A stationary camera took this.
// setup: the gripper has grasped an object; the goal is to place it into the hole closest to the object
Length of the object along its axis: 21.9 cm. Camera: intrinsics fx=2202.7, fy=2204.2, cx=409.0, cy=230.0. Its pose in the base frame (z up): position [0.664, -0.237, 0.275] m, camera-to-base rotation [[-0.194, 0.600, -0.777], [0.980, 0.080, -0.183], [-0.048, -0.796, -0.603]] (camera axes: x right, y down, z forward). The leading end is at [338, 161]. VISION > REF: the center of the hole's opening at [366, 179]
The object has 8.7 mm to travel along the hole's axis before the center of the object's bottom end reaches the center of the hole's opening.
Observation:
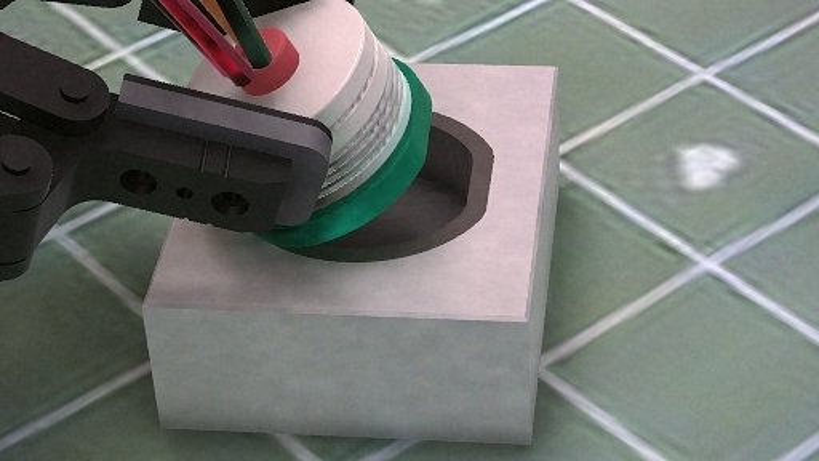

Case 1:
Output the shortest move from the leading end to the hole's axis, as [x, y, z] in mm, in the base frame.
[-6.7, 3.4, 0.0]
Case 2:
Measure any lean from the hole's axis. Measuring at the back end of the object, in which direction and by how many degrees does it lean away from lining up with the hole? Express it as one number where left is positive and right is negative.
+25°
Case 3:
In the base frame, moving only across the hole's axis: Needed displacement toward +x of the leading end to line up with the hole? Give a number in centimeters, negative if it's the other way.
-0.67
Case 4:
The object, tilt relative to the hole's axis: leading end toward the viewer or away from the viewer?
away
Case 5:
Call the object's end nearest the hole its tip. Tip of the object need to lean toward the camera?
Yes
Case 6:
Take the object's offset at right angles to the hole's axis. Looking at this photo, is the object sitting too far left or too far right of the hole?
It's sitting too far left.
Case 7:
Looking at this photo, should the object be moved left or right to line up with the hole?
It should be moved right.
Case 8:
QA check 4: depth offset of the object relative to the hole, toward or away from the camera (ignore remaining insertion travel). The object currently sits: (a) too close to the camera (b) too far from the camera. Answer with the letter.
a
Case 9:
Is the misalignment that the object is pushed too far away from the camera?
No
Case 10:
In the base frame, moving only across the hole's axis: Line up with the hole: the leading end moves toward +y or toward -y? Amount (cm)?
0.34 cm +y
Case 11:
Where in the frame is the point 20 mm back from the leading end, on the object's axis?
[284, 90]
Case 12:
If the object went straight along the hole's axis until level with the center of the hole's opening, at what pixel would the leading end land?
[341, 198]
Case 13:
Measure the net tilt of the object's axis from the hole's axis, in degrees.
26
